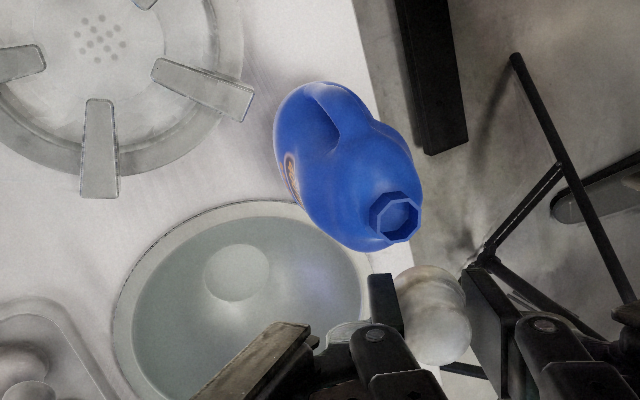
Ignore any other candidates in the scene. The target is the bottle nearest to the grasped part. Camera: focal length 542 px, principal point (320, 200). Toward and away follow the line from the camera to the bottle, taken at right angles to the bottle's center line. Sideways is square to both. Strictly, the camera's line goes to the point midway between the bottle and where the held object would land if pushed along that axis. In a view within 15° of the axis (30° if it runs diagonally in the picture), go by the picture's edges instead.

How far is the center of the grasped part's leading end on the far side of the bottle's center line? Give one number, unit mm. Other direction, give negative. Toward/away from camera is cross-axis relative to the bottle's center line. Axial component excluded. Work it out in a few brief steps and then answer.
Leading end at (423, 300), bottle at (399, 221)
Gap along the axis ≈ 39.6 mm
Pushed straight on, it lands at (375, 245)
Its miss has a component of 0.9 px further from the camera
Scale that way ≈ 2.13 px/mm
Offset = 0.9 / 2.13 = 0.4 mm
Answer: 0.4

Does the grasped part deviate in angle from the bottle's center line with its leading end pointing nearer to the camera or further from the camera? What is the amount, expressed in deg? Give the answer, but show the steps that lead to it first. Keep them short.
Leading end at (423, 300)
20 mm back along its center line: (435, 330)
If it were straight, that would be at (456, 336)
The difference has a component of 15.6 px nearer to the camera
At about 2.52 px/mm, that's 15.6 / 2.52 = 6.2 mm
Its rear end leans asin(6.2 / 20) = 18° that way, so its leading end points further from the camera
Answer: further, 18°

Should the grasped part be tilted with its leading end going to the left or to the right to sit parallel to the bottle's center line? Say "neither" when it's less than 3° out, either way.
left

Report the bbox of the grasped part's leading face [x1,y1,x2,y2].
[385, 264, 462, 334]

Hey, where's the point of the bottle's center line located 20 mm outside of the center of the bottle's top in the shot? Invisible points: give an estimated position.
(423, 244)

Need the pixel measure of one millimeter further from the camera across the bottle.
2.1

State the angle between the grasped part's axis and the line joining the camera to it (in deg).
27°
